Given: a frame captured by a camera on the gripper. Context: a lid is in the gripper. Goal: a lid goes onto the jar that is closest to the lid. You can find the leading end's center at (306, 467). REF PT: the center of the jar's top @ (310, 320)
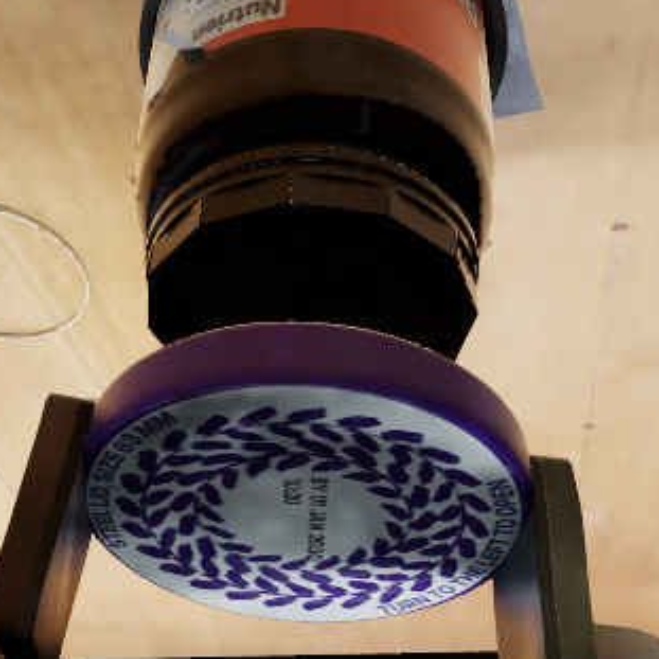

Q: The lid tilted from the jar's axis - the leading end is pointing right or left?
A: right
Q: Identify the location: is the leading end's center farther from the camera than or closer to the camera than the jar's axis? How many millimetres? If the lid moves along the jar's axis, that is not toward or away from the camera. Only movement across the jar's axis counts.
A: 10.0 mm closer
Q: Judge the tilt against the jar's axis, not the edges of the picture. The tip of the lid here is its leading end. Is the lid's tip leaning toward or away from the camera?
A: It's leaning away from the camera.
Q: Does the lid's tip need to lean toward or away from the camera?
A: It needs to lean toward the camera.
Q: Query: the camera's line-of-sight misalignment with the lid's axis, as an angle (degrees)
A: 56
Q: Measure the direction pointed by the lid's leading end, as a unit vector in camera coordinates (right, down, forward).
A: [0.06, -0.79, 0.60]
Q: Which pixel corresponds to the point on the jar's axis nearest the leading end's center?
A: (304, 498)
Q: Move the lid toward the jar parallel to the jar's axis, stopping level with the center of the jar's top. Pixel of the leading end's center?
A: (313, 284)
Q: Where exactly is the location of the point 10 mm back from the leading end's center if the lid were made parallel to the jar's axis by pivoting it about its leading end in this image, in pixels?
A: (304, 527)
